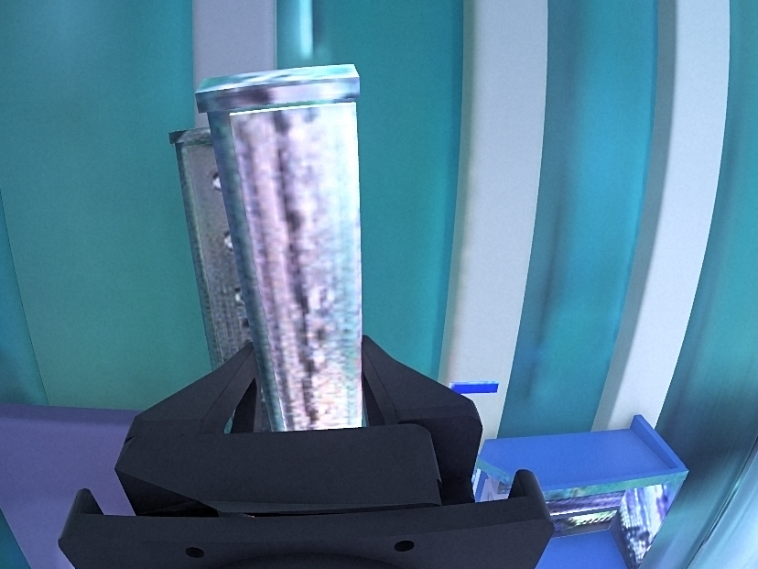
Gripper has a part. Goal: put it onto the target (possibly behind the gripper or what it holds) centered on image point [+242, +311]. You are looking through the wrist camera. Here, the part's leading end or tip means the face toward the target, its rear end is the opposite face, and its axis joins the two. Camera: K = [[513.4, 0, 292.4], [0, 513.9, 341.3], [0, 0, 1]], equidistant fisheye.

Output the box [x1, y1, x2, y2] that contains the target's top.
[185, 137, 291, 447]
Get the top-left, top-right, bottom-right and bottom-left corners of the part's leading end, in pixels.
[203, 79], [353, 64], [360, 462], [281, 467]
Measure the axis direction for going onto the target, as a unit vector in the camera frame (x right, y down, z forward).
[0.02, -0.43, 0.90]
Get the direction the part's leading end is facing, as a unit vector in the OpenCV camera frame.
[0.00, -0.70, 0.72]
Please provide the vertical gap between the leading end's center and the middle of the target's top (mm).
69.6
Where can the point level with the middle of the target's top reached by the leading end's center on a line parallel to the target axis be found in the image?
[305, 269]
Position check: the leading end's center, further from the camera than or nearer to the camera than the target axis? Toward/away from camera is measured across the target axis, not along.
Nearer
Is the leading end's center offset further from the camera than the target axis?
No
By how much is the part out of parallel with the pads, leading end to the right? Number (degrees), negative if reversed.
0
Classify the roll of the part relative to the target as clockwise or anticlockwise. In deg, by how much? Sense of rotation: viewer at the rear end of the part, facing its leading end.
0°
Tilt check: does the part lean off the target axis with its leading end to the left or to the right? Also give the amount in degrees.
4° left
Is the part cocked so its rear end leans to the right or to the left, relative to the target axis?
Right
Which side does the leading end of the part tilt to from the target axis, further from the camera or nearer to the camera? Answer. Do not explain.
Nearer
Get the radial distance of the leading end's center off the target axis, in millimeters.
38.5
